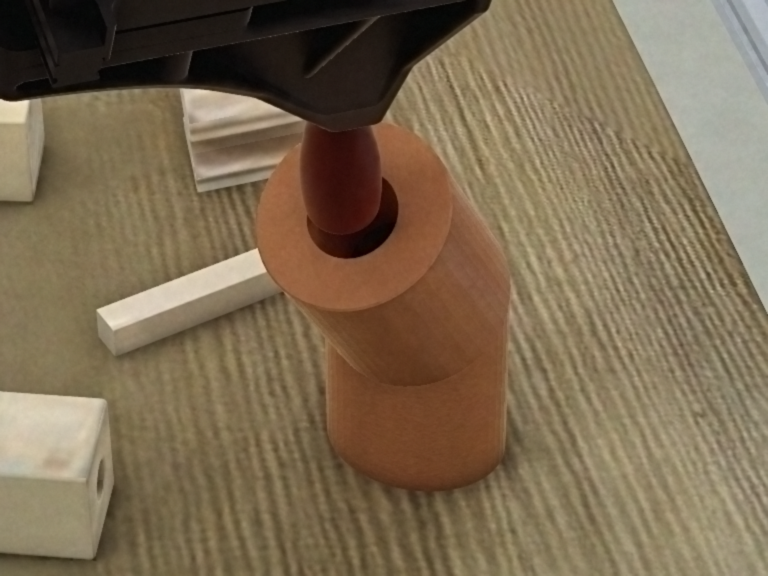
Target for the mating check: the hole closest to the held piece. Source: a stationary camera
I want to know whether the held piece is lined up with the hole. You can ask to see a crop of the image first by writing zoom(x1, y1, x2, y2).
zoom(240, 110, 430, 300)
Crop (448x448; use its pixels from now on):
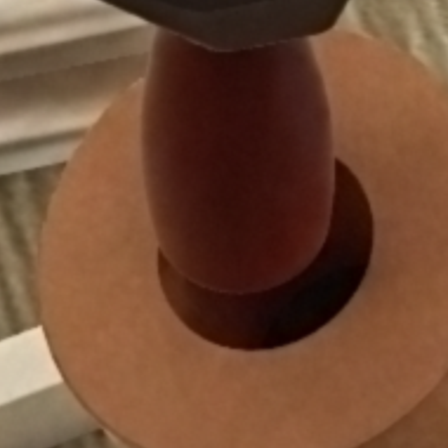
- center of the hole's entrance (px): (264, 244)
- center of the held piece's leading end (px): (241, 218)
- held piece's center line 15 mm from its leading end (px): (237, 143)
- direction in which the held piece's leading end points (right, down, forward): [0.01, 0.46, 0.89]
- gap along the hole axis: 7 mm
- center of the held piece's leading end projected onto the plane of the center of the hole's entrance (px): (261, 244)
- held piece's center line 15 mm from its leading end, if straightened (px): (194, 160)
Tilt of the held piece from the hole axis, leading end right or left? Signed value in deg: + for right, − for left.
-16
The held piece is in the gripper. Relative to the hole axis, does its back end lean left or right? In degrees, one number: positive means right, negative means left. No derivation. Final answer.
16
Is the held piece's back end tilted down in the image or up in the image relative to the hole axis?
up
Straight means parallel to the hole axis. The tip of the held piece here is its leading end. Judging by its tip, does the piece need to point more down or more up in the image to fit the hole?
up
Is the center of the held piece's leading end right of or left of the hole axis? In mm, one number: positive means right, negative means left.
0
